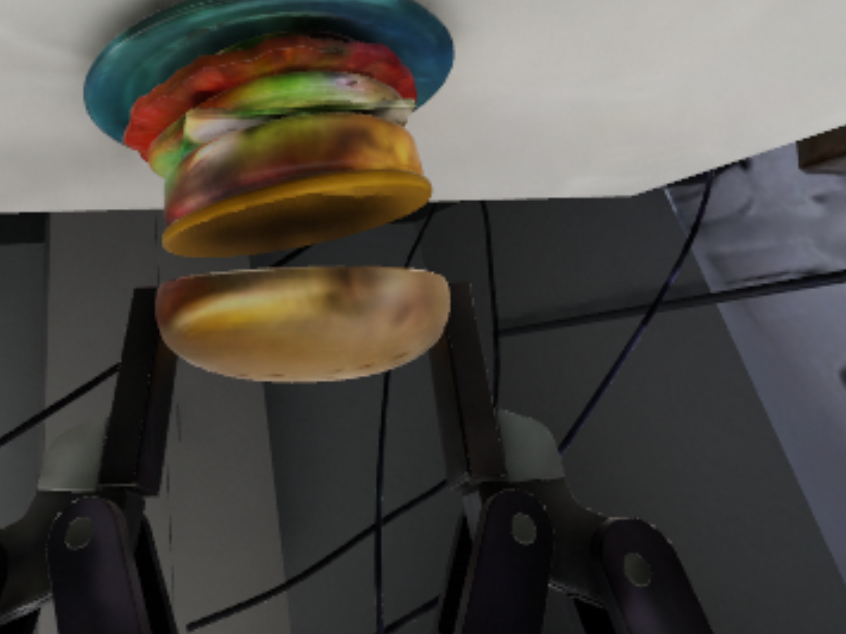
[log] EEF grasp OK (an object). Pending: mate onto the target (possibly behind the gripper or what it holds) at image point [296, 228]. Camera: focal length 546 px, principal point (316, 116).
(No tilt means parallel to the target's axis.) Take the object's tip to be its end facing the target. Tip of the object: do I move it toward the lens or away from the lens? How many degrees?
Away from the lens, 2°
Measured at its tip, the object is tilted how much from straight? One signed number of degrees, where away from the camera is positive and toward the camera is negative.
-2°
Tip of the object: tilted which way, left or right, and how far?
8° to the right
